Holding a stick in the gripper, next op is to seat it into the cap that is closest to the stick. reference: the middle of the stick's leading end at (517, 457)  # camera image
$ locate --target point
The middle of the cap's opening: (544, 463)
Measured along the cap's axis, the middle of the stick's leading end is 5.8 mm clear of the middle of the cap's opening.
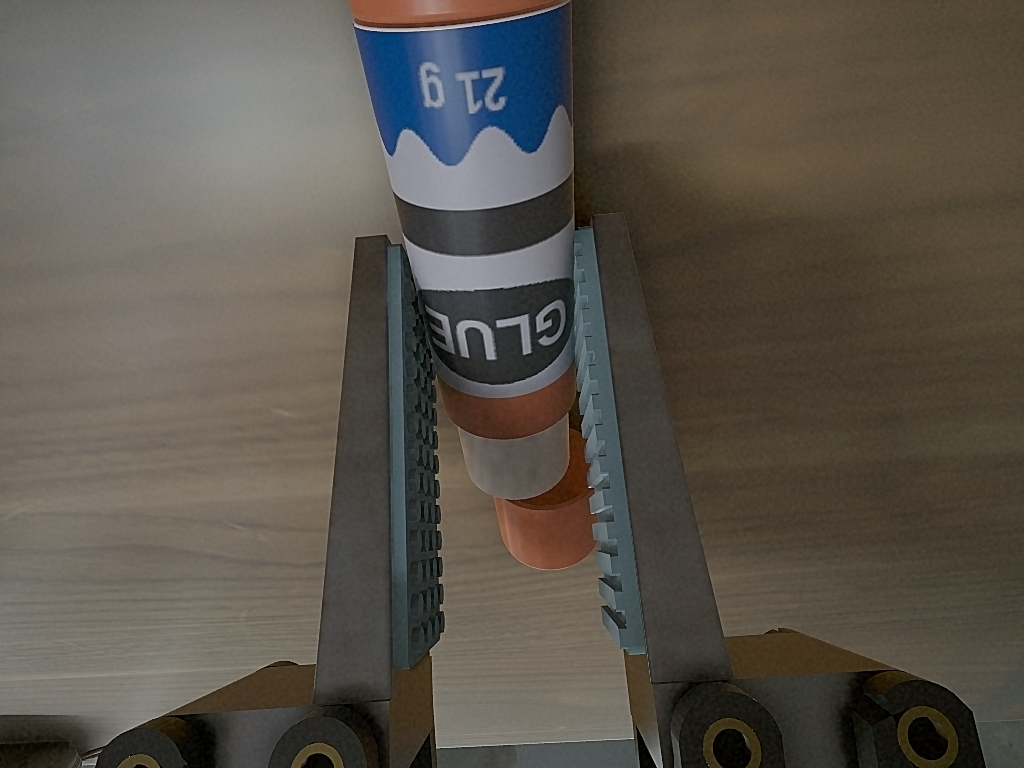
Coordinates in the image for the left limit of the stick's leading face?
(466, 462)
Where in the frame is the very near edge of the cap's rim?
(550, 505)
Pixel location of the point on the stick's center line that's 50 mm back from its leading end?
(492, 253)
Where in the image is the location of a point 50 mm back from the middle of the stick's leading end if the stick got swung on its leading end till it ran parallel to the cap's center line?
(488, 249)
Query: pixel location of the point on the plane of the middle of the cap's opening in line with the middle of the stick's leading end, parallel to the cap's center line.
(519, 474)
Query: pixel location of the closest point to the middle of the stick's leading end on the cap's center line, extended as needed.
(542, 446)
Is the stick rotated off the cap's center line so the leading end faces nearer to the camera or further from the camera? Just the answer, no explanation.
further
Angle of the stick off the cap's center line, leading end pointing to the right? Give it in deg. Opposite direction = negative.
-1
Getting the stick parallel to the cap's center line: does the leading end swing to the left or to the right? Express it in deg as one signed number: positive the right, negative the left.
1
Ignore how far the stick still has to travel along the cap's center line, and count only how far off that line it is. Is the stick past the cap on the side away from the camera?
No
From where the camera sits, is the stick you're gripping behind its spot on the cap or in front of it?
In front
